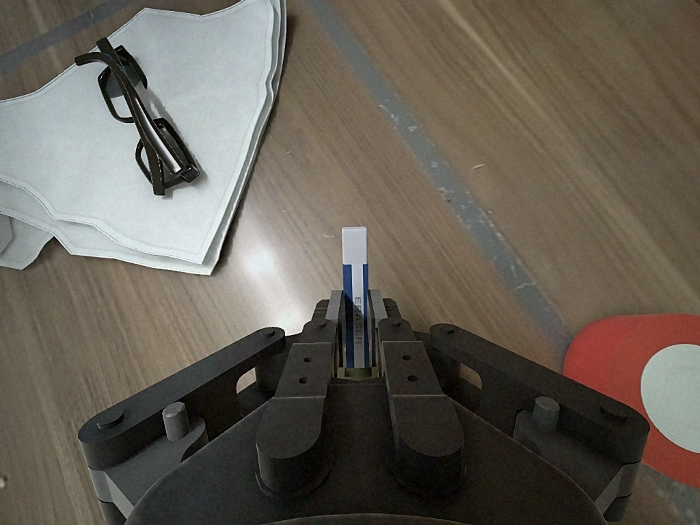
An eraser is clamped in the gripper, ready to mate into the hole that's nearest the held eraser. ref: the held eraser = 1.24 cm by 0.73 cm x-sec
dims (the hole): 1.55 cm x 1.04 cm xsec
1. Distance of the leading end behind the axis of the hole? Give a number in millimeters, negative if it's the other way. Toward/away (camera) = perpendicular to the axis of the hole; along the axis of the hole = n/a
-4.8

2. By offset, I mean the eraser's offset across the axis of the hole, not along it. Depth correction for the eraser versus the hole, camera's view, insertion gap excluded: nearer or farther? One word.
farther

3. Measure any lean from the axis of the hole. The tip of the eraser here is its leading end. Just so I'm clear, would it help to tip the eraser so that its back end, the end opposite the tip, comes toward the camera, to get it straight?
No

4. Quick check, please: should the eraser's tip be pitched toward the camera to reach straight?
Yes

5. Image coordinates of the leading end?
(357, 364)

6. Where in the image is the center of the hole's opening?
(357, 371)

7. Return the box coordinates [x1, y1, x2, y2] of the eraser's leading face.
[346, 360, 369, 368]

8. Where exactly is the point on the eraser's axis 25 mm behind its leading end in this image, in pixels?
(356, 322)

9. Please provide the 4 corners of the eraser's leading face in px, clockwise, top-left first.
(346, 360), (368, 360), (369, 368), (346, 368)

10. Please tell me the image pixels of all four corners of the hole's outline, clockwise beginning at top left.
(345, 367), (371, 367), (371, 376), (343, 376)

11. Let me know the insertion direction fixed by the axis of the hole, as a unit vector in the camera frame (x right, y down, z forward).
[0.04, 0.99, 0.16]

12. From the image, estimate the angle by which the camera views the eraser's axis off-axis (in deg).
56

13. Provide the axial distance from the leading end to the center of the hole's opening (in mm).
7.0

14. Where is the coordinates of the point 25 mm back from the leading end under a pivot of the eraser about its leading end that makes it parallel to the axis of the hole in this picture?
(355, 320)

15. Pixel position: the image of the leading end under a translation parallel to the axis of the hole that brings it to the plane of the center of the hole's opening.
(358, 376)
